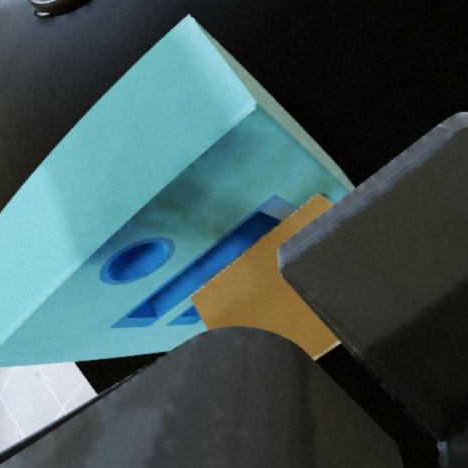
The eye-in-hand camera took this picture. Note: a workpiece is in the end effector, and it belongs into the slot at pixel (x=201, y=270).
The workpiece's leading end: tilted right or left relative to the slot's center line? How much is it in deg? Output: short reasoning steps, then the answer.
Leading end at (259, 250)
30 mm back along its center line: (317, 339)
If it were straight, that would be at (316, 340)
The difference has a component of 0.9 px right
At about 3.76 px/mm, that's 0.9 / 3.76 = 0.2 mm
Its tail end leans asin(0.2 / 30) = 0° that way
Answer: 0 deg
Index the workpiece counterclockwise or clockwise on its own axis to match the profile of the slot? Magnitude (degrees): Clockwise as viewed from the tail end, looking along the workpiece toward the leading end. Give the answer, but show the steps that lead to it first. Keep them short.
Across its leading end, its midline runs from (200, 297) to (325, 196)
Matched to the slot, that would run from (199, 297) to (326, 197)
So it's rolled about 2° counterclockwise
Answer: 2 deg clockwise
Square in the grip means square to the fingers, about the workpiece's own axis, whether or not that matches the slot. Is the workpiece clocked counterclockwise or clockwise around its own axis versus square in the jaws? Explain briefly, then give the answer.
Across its leading end, its midline runs from (200, 297) to (325, 196)
Square in the fingers, that would run from (198, 297) to (326, 197)
So it's rolled about 2° counterclockwise
Answer: Counterclockwise
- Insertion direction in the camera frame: [-0.51, -0.78, 0.37]
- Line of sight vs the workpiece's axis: 71 deg
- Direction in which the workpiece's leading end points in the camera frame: [-0.52, -0.77, 0.37]
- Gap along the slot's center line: 2.5 mm
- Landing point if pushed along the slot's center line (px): (255, 242)
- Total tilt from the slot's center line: 1 deg
